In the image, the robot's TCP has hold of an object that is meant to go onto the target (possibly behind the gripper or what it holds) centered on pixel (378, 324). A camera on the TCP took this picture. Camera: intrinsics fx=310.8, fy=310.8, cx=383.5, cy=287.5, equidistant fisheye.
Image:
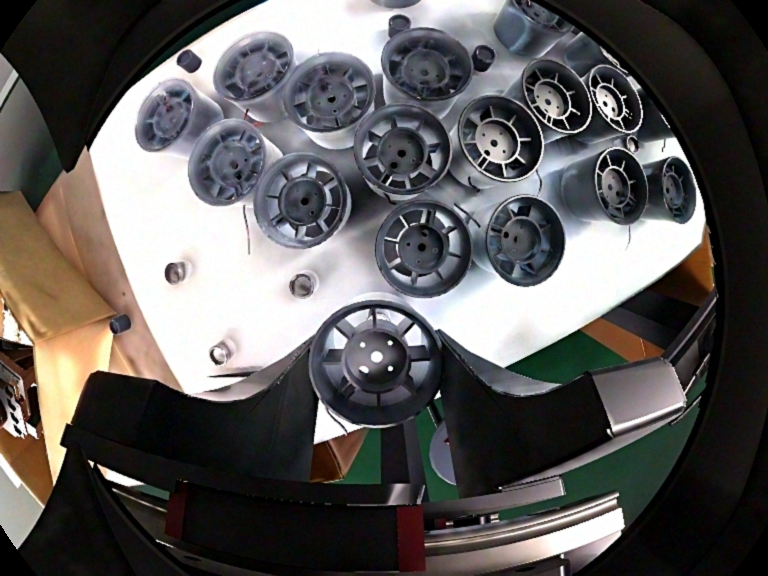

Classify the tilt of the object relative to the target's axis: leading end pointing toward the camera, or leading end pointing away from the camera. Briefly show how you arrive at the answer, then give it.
Leading end at (377, 338)
50 mm back along its center line: (376, 369)
If it were straight, that would be at (376, 380)
The difference has a component of 11.3 px toward the camera
At about 2.15 px/mm, that's 11.3 / 2.15 = 5.3 mm
Its back end leans asin(5.3 / 50) = 6° that way, so its leading end points away from the camera
Answer: Away

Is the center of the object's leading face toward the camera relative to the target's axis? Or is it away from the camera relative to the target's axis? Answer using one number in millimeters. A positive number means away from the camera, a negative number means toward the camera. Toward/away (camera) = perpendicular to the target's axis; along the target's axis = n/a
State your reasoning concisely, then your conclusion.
Leading end at (377, 338), target at (378, 324)
Gap along the axis ≈ 41.3 mm
Pushed straight on, it lands at (377, 316)
Its miss has a component of 7.9 px toward the camera
Scale that way ≈ 1.38 px/mm
Offset = 7.9 / 1.38 = 5.7 mm
Answer: -5.7

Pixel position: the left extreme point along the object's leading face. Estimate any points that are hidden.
(331, 336)

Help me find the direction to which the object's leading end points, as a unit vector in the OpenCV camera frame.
[-0.01, -0.09, 1.00]

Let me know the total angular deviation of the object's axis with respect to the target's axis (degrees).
6°
